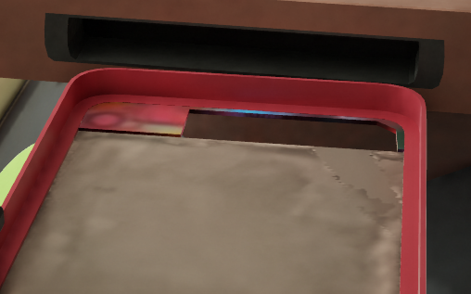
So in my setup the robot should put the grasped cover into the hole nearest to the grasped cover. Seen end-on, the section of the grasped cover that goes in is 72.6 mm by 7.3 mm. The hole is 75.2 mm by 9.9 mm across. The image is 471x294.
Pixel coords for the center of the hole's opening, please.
(238, 50)
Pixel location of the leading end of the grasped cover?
(247, 90)
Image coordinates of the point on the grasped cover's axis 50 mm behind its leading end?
(216, 206)
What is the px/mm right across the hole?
4.7
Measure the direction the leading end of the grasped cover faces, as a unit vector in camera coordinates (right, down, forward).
[0.19, -0.40, 0.90]
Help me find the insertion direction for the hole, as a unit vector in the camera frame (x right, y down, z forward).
[0.21, -0.39, 0.90]
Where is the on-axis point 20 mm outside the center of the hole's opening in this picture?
(225, 87)
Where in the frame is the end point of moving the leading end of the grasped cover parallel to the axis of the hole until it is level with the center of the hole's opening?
(253, 71)
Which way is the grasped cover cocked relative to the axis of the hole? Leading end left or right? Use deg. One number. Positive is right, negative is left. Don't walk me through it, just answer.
-1
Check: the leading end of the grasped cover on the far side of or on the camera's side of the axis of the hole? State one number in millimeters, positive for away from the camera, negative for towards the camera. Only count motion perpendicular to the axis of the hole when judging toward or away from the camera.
3
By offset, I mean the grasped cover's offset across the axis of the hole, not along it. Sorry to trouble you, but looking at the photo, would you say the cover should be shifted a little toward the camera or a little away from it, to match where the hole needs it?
toward
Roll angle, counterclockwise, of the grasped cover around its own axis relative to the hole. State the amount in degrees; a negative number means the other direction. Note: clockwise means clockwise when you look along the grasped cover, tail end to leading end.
1
